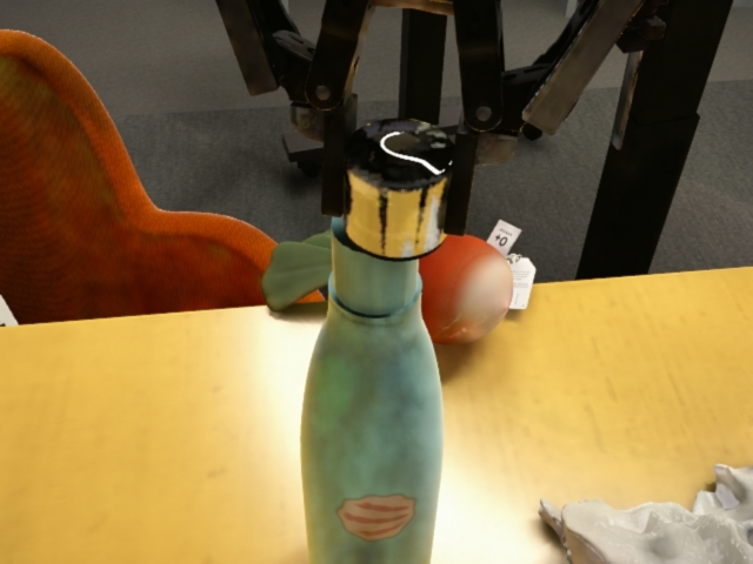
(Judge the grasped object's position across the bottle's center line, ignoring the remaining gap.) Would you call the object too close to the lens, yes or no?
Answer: Yes

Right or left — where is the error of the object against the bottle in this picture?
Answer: Right

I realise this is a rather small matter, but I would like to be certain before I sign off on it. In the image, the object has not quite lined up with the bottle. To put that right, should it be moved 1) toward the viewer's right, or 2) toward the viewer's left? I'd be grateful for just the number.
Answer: 2
